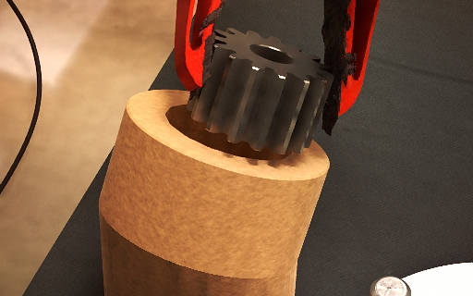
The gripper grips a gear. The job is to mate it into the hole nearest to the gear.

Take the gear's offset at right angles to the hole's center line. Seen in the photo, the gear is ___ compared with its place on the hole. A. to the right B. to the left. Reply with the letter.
A
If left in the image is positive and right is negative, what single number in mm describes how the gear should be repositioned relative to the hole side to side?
+5 mm
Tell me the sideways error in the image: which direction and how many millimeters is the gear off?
Right, 5 mm
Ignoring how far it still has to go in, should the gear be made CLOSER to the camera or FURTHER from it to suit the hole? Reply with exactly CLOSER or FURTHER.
FURTHER
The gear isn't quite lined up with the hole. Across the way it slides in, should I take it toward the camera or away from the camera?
away
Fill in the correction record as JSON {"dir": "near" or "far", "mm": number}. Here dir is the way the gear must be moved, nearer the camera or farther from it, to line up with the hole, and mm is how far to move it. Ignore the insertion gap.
{"dir": "far", "mm": 7}
